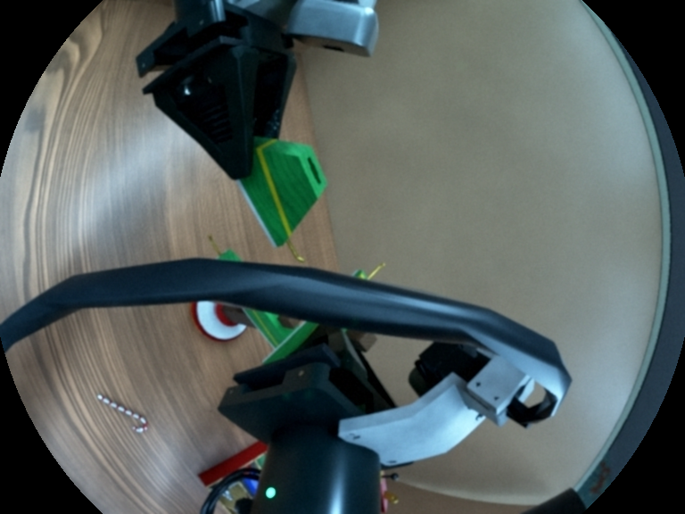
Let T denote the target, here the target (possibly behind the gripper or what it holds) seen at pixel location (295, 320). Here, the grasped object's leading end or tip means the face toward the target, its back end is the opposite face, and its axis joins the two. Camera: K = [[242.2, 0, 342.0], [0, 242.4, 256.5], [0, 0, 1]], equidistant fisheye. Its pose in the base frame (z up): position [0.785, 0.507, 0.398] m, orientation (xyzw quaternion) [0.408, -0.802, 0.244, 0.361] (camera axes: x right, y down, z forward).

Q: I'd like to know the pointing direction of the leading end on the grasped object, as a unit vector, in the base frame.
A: [-0.14, -0.28, -0.95]
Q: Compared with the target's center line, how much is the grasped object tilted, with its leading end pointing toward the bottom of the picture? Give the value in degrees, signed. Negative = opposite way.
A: -7
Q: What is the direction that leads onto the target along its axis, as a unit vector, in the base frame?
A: [0.00, 0.00, -1.00]
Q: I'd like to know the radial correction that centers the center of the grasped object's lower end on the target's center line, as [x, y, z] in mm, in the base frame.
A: [1.5, 1.5, 0.0]
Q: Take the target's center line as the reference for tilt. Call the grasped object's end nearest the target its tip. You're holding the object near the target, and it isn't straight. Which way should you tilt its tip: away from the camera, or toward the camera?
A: toward
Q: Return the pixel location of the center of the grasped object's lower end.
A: (321, 323)
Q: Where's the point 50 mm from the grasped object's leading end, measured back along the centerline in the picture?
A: (352, 334)
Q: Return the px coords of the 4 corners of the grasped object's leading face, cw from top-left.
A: (261, 361), (357, 269), (369, 289), (281, 380)
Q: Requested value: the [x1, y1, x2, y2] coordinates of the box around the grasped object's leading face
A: [261, 269, 369, 380]
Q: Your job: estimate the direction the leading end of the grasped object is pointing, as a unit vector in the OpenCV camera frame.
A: [-0.55, 0.06, 0.84]
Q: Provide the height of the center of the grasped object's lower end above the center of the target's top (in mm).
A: 34.5 mm
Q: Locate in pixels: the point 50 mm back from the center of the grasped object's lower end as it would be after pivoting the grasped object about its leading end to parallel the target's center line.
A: (366, 328)
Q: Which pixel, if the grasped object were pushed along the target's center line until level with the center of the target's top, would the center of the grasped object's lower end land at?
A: (297, 320)
